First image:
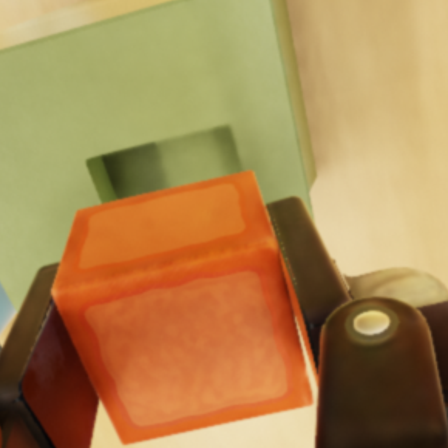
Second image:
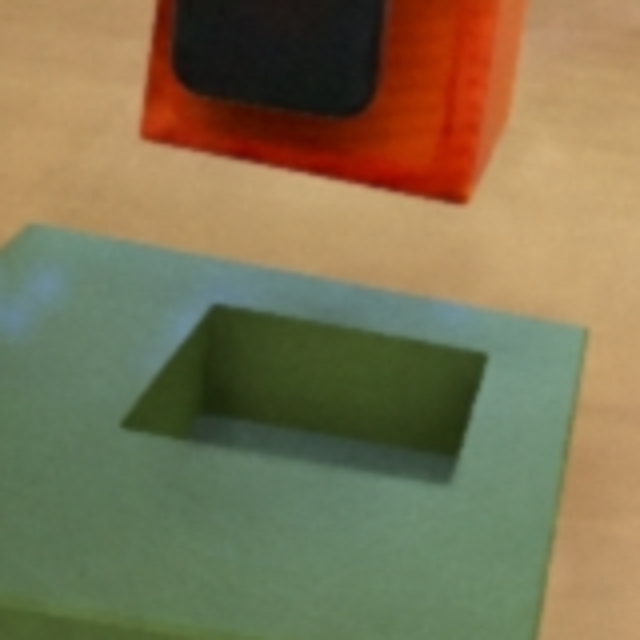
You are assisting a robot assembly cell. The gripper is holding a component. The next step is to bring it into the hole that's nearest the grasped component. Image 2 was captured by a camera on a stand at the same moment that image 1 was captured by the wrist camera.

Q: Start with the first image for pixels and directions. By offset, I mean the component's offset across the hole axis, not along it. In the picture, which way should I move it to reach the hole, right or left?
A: left
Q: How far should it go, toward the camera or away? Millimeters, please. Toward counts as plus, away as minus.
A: -3.1 mm
